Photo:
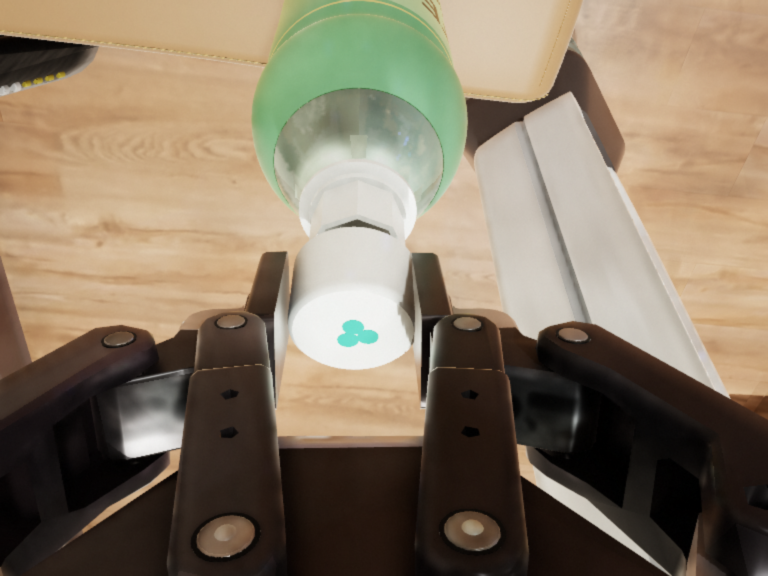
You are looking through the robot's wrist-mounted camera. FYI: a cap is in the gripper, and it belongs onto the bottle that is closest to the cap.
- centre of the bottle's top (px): (357, 255)
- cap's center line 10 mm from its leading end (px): (354, 303)
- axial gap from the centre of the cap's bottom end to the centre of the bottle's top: 7 mm
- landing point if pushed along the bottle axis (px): (355, 255)
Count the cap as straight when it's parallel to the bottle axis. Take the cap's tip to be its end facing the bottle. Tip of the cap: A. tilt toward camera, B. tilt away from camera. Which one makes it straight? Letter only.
B
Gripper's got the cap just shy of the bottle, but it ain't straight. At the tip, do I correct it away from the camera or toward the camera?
Away
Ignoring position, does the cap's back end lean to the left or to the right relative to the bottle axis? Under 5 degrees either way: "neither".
neither
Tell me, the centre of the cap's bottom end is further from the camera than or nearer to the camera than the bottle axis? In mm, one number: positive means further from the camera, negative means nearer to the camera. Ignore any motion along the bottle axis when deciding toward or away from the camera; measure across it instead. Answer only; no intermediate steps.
0
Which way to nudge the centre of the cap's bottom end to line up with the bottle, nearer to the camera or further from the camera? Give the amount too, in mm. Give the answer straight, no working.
0 mm
